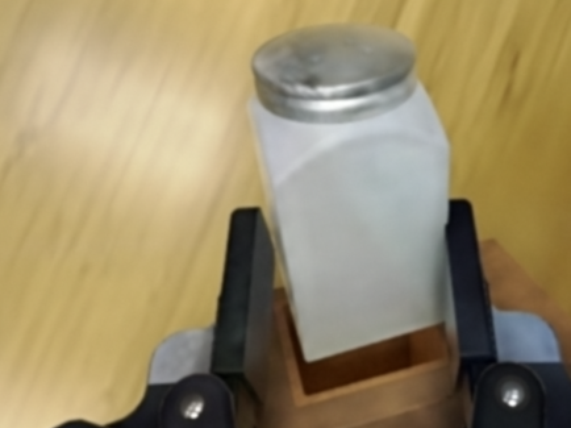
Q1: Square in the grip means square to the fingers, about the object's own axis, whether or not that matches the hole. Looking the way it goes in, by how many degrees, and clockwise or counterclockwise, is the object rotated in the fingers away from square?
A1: It's rotated 17° counterclockwise away from square.
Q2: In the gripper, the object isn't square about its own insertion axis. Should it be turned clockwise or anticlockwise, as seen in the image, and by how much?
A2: clockwise, 17°
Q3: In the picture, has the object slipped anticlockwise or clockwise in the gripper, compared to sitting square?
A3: anticlockwise
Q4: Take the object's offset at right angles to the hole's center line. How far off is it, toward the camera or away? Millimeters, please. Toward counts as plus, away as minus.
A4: -2.5 mm
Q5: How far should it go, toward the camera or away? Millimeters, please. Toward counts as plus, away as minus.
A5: +2.5 mm
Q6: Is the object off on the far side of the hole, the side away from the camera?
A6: Yes
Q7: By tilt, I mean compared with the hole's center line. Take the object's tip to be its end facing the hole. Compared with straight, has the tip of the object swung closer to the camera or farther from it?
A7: farther
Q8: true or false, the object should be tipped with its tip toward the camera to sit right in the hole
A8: true
